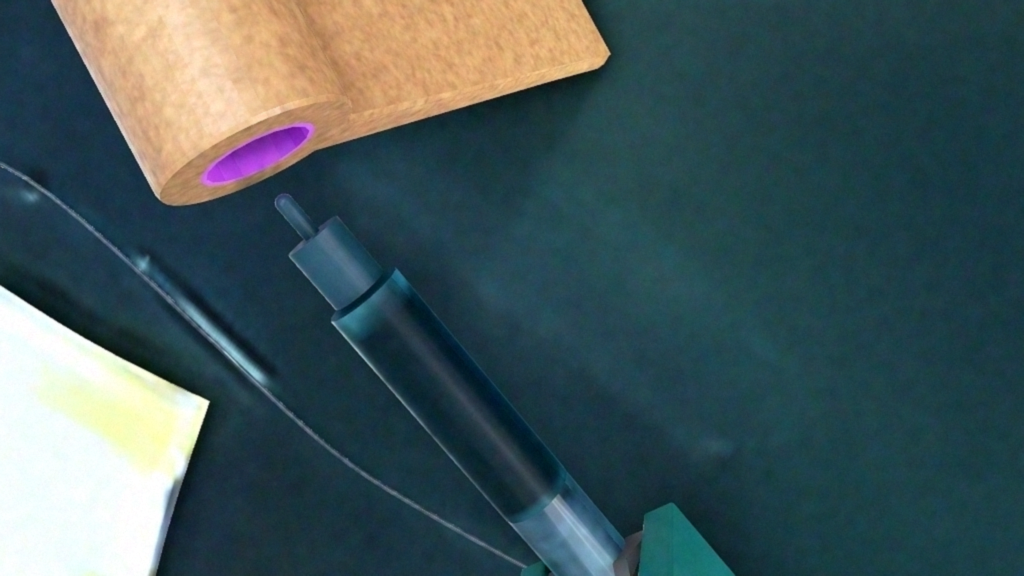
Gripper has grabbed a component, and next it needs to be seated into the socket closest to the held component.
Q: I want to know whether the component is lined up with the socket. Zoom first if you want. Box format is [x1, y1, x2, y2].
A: [130, 0, 630, 500]
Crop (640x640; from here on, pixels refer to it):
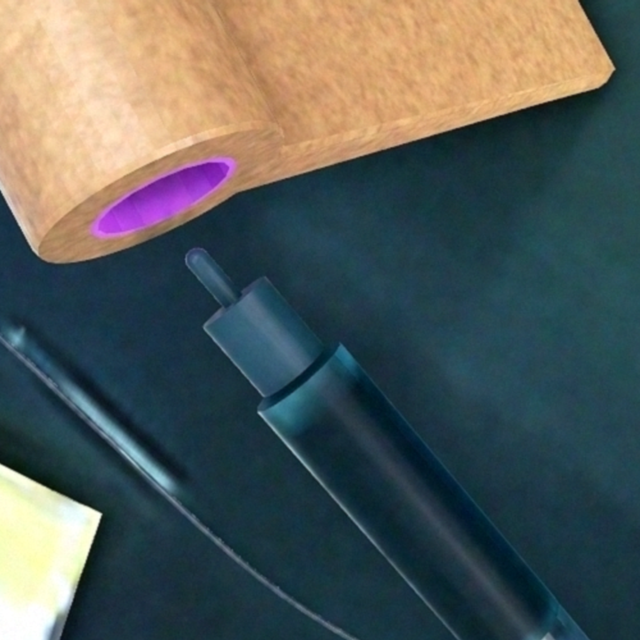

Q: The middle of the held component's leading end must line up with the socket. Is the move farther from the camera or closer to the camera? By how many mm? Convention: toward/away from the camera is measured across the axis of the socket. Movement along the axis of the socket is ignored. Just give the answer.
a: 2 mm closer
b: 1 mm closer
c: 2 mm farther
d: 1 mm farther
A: a

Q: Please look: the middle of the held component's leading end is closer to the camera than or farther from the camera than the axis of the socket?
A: farther

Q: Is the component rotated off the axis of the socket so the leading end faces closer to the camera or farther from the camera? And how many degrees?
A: closer, 14 degrees

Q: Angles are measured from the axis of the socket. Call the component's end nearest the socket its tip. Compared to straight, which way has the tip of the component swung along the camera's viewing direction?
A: Toward the camera

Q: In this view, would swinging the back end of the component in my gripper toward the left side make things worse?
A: No

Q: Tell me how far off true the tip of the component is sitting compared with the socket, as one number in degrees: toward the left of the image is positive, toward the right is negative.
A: 13°
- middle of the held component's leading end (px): [189, 250]
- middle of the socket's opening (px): [164, 198]
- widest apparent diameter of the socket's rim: 146 px
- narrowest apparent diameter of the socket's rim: 37 px
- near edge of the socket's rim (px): [155, 180]
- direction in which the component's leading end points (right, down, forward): [-0.61, -0.75, -0.26]
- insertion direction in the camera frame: [-0.48, -0.88, 0.02]
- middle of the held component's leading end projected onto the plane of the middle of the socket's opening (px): [165, 205]
